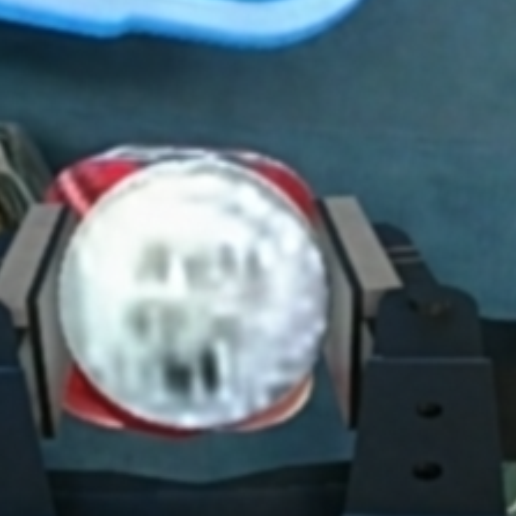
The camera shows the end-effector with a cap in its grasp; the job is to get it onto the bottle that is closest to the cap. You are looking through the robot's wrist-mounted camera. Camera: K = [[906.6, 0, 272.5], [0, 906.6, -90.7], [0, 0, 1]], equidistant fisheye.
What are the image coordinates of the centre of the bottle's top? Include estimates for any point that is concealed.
(171, 343)

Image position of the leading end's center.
(196, 282)

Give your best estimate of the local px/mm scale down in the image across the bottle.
5.7

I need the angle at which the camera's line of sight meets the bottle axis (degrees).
14

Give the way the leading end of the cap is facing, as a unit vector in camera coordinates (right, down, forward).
[-0.07, 0.22, 0.97]

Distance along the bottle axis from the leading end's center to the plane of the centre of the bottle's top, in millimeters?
Hard to tell from nearly end-on: about 0 to 16 mm. A side view would settle it.

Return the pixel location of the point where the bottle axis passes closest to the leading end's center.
(170, 351)

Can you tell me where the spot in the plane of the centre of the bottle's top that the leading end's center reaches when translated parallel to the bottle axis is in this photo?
(196, 276)

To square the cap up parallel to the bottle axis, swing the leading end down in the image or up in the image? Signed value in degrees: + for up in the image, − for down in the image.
-1

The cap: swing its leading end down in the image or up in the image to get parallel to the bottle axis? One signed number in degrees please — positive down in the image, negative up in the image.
1

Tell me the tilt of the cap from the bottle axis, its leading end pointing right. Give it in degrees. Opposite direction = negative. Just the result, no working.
0

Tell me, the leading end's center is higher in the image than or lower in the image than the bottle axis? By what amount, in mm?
12 mm higher

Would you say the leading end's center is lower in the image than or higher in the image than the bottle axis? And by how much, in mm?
12 mm higher

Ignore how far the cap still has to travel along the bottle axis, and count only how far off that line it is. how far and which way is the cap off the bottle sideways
4 mm right

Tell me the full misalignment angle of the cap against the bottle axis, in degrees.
1
